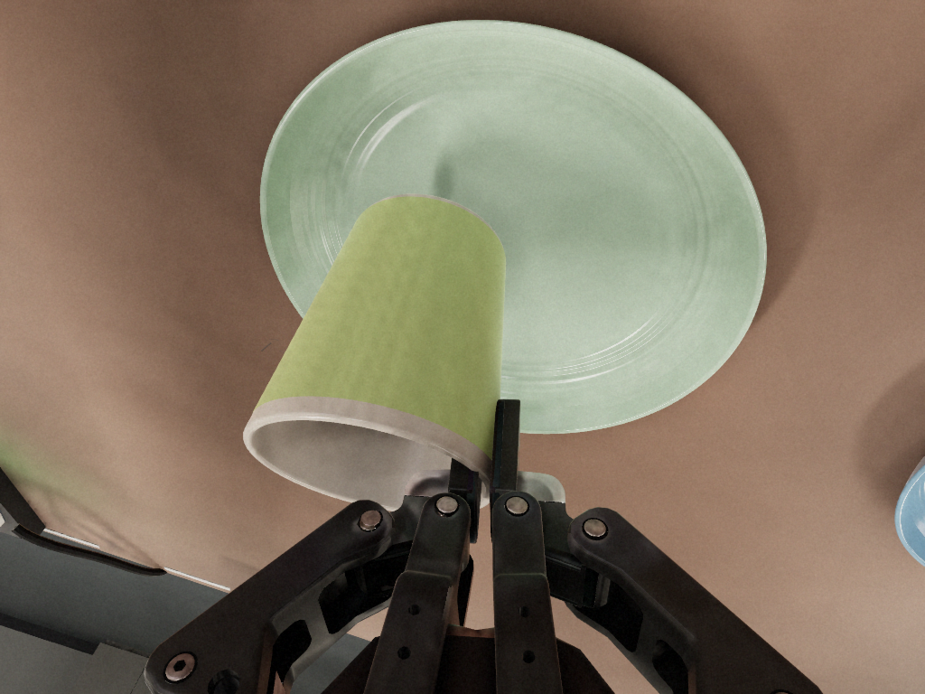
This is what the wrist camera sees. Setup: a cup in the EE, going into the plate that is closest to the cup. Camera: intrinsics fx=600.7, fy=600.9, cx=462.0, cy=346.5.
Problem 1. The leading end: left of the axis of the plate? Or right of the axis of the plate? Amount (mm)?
Left, 28.1 mm
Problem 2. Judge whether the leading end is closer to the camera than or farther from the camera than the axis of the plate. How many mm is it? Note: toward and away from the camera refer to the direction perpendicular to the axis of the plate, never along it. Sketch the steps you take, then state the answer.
Leading end at (430, 246), plate at (493, 286)
Gap along the axis ≈ 8.9 mm
Pushed straight in, it lands at (437, 232)
Its miss has a component of 30.9 px closer to the camera
Scale that way ≈ 1.94 px/mm
Offset = 30.9 / 1.94 = 15.9 mm
Answer: Closer, 15.9 mm
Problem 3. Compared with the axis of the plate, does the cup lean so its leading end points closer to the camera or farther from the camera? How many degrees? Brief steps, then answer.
Leading end at (430, 246)
50 mm back along its center line: (399, 360)
If it were straight, that would be at (389, 340)
The difference has a component of 17.2 px farther from the camera
At about 1.93 px/mm, that's 17.2 / 1.93 = 8.9 mm
Its rear end leans asin(8.9 / 50) = 10° that way, so its leading end points closer to the camera
Answer: Closer, 10°
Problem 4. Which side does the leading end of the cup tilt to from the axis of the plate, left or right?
Left
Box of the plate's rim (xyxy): [266, 31, 758, 431]
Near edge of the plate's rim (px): (594, 52)
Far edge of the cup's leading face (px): (418, 287)
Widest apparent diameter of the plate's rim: 500 px
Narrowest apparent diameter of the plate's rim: 389 px
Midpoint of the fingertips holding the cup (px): (491, 426)
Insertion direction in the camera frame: [0.23, -0.71, 0.66]
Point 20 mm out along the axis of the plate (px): (482, 320)
